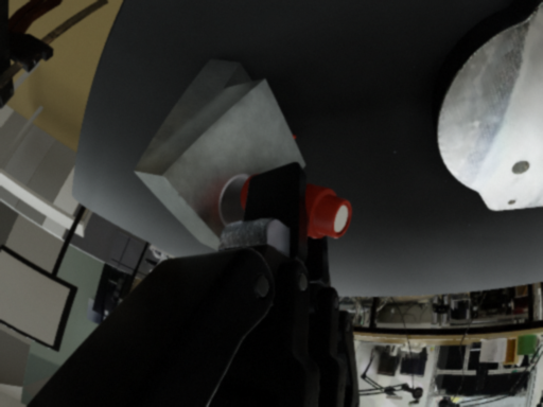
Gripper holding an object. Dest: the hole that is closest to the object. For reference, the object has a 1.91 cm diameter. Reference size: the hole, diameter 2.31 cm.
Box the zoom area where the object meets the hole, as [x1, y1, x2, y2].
[190, 80, 430, 320]
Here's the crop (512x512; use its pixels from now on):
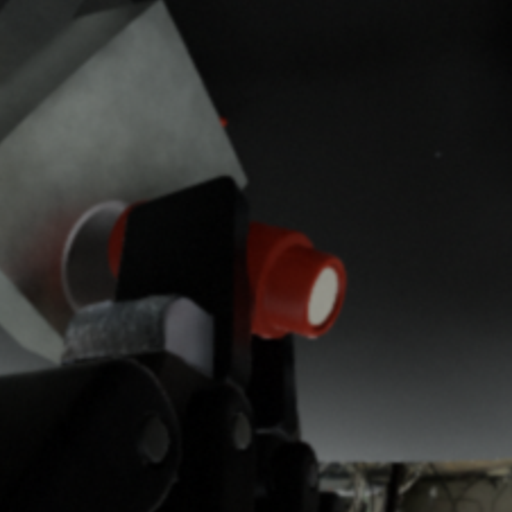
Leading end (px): (142, 243)
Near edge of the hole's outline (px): (67, 255)
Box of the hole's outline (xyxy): [66, 206, 150, 318]
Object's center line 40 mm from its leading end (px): (306, 291)
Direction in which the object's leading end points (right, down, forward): [-0.71, -0.22, 0.67]
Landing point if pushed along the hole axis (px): (136, 242)
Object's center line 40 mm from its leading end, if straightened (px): (314, 276)
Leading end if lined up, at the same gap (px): (117, 264)
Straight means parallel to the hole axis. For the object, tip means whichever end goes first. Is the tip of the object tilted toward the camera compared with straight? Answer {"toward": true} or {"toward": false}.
{"toward": false}
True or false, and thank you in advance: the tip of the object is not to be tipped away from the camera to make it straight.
True
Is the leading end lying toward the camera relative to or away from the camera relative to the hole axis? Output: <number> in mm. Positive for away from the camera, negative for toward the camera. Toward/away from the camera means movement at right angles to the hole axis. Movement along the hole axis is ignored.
5.9
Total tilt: 4°
